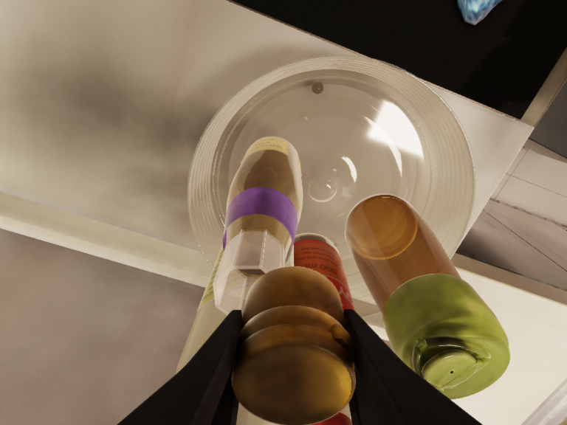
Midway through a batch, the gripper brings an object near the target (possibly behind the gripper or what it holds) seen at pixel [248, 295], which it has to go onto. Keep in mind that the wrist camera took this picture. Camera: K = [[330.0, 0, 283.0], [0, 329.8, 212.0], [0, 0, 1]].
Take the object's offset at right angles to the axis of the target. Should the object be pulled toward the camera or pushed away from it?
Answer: pushed
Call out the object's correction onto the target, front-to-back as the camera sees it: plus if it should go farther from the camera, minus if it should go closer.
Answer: +3 mm
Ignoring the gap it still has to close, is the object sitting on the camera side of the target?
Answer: Yes
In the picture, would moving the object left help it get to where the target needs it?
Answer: Yes
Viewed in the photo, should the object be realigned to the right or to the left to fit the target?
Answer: Left
